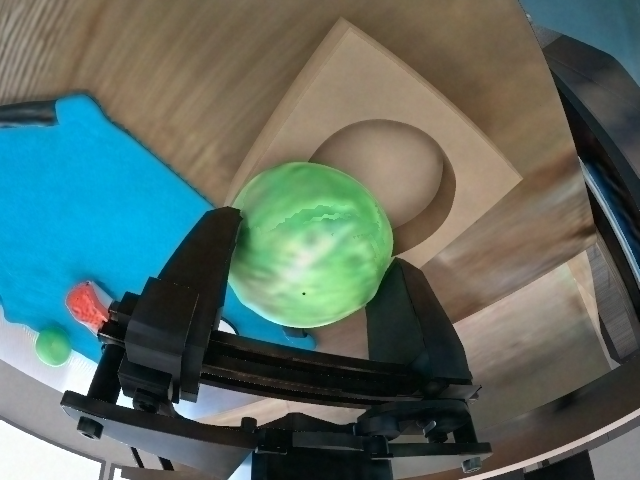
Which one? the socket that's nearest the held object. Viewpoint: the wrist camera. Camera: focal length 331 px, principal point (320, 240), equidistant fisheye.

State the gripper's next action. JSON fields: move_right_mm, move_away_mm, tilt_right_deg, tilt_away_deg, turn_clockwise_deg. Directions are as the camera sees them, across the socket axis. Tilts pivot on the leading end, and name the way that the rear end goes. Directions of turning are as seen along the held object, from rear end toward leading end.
{"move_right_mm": 28.0, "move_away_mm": -7.6, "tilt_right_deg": -2, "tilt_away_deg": 9, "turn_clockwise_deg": 0}
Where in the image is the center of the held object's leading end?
(305, 243)
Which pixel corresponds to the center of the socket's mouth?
(376, 200)
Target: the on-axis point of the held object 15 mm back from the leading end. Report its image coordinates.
(305, 269)
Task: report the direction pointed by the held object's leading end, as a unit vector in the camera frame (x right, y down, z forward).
[-0.04, -0.57, 0.82]
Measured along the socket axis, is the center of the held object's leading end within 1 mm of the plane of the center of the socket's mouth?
No
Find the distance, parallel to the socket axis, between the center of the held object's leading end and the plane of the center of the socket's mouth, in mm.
11.4 mm
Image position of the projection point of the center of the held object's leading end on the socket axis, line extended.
(381, 220)
